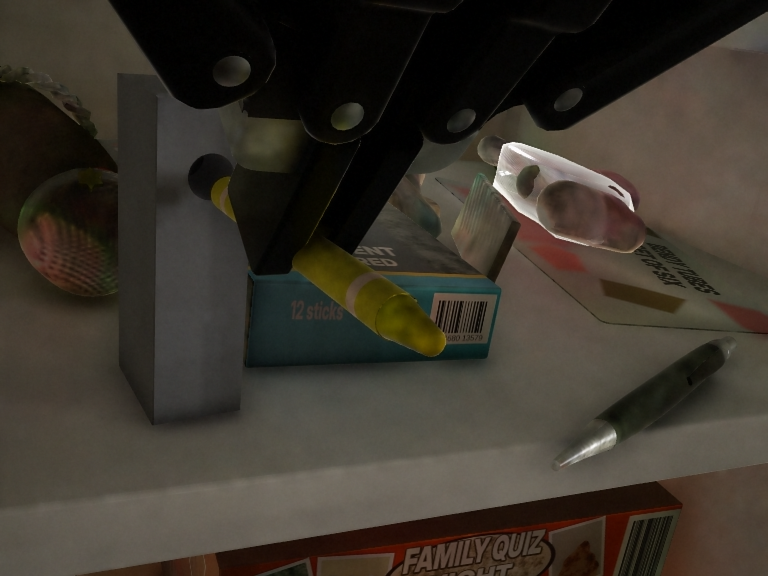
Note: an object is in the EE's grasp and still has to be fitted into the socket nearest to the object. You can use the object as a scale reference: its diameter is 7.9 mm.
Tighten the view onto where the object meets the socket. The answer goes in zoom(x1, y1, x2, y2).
zoom(160, 130, 280, 250)
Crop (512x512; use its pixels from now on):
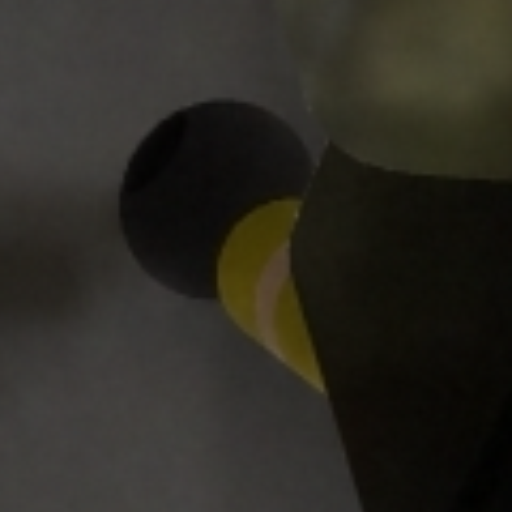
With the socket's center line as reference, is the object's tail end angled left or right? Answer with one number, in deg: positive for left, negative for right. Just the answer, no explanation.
0
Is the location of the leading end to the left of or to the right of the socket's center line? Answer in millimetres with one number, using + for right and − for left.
0.6
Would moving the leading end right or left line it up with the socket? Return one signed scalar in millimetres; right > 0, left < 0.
-0.6
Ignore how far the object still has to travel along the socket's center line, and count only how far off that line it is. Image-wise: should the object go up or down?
Up
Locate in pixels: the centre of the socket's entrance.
(220, 201)
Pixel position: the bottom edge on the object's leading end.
(283, 329)
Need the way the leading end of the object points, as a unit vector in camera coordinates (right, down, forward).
[-0.51, -0.35, 0.79]
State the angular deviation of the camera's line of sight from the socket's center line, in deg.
24 degrees
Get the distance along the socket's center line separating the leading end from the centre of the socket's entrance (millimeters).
6.8 mm
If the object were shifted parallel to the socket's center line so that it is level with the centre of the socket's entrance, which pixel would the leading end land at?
(233, 229)
